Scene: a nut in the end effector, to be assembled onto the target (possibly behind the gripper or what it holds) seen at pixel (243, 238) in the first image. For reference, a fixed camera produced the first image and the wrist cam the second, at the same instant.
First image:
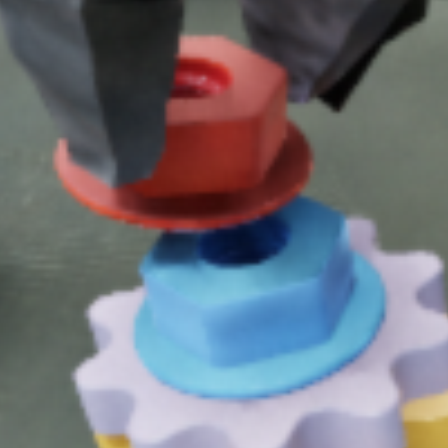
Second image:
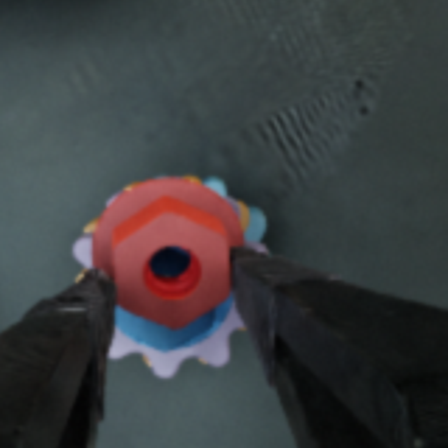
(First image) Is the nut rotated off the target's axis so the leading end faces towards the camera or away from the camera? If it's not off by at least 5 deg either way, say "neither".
neither
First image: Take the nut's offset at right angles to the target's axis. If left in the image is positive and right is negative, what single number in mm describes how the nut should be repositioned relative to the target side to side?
-5.4 mm
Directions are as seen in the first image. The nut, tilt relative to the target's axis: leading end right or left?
Left
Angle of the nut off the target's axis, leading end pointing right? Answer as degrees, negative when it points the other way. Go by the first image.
-12
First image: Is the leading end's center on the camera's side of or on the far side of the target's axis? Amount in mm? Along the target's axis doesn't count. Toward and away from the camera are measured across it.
12.7 mm to the far side
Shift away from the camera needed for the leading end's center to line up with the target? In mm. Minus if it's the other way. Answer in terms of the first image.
-12.7
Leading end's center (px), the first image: (184, 162)
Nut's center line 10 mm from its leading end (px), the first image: (185, 96)
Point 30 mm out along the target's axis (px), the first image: (198, 24)
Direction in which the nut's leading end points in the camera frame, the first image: [-0.05, 0.83, 0.56]
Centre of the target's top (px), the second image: (163, 299)
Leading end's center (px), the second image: (168, 250)
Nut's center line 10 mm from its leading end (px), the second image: (171, 267)
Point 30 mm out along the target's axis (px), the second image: (149, 346)
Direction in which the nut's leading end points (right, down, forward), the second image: [-0.07, -0.38, 0.92]
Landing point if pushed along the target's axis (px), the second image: (170, 244)
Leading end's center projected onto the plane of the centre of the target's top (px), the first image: (192, 197)
